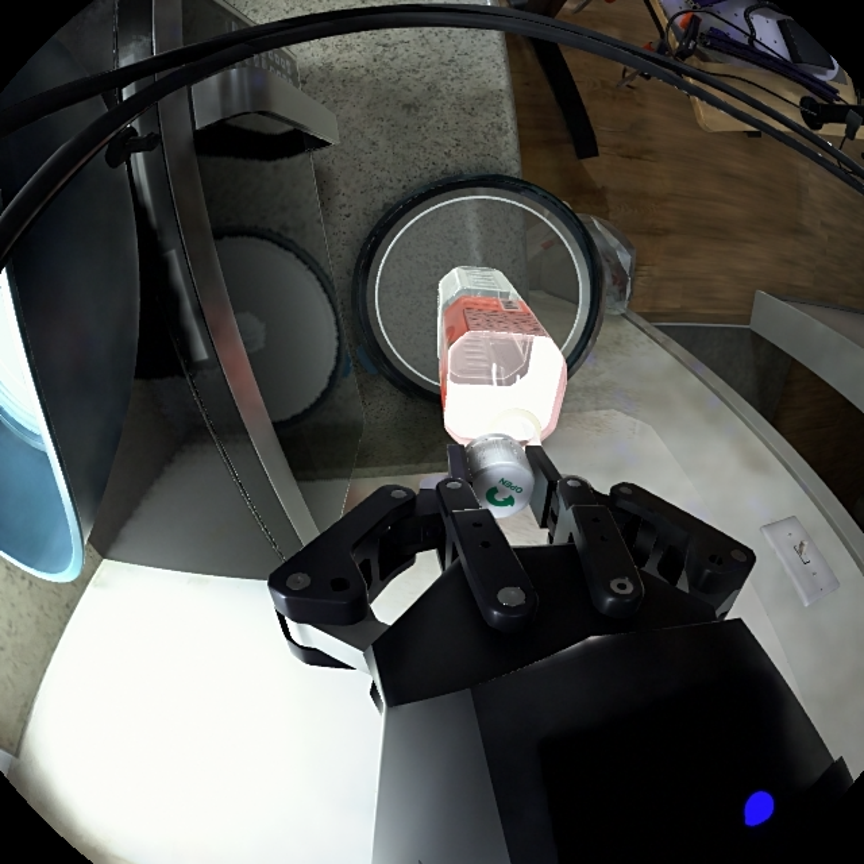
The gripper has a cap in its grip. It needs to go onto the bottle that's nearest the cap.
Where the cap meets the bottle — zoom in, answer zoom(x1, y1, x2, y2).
zoom(380, 360, 590, 570)
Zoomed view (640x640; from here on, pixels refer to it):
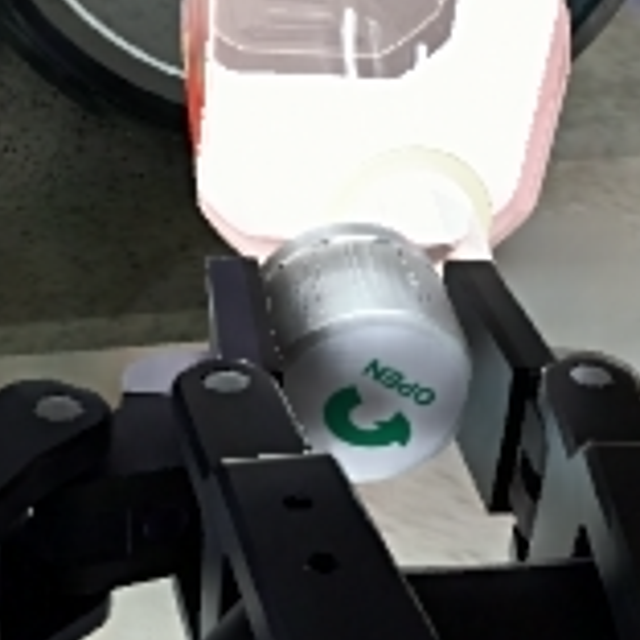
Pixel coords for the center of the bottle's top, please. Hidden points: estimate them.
(430, 296)
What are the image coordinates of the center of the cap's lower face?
(341, 310)
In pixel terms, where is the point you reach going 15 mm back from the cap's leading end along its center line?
(356, 369)
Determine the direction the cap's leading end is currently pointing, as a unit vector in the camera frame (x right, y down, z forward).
[0.00, -0.48, 0.88]
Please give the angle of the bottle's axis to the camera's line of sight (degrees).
41°
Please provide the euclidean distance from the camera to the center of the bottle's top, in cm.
19.8 cm
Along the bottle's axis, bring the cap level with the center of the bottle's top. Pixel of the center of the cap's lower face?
(330, 246)
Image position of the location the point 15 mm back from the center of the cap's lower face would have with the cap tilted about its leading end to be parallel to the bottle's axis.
(353, 378)
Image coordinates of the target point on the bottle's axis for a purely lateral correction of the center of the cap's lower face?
(447, 361)
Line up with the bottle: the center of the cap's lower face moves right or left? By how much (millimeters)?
Right, 14.5 mm
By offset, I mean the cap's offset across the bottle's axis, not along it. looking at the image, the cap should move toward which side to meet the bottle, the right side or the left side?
the right side
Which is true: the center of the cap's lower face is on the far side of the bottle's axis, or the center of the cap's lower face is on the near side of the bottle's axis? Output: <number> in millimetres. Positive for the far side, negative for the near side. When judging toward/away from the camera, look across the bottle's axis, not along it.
-15.3
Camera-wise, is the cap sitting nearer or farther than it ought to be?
nearer
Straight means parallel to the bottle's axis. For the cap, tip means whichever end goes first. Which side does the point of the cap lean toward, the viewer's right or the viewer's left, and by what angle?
The viewer's left, 3°
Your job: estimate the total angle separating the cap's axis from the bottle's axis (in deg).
7°
